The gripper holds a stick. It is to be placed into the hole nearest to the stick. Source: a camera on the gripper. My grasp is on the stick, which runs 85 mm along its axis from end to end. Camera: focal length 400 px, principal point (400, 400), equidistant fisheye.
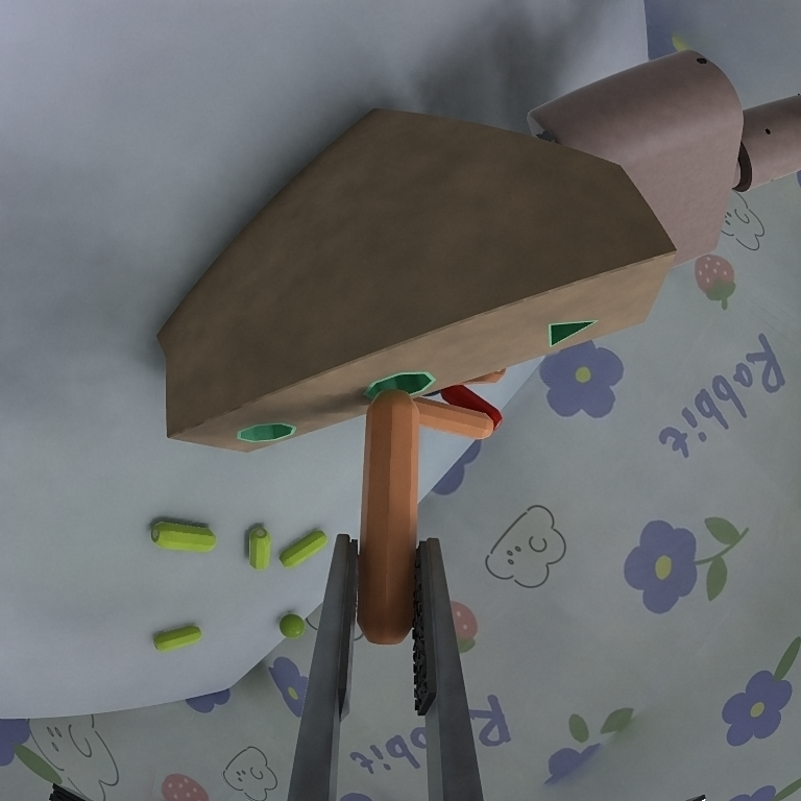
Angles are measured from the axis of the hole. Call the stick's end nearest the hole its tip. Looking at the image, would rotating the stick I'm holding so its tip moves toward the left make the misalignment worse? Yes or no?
No
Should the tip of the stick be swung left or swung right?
It should be swung left.
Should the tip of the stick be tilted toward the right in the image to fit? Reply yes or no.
no
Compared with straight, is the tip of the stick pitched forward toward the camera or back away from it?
The tip is pitched back away from the camera.
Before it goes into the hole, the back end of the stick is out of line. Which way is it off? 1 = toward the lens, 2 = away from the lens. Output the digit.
1
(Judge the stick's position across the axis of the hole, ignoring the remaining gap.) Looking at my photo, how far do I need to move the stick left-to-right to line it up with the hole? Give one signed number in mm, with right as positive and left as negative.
+3 mm
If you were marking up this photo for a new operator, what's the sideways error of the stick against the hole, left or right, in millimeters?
Left, 3 mm
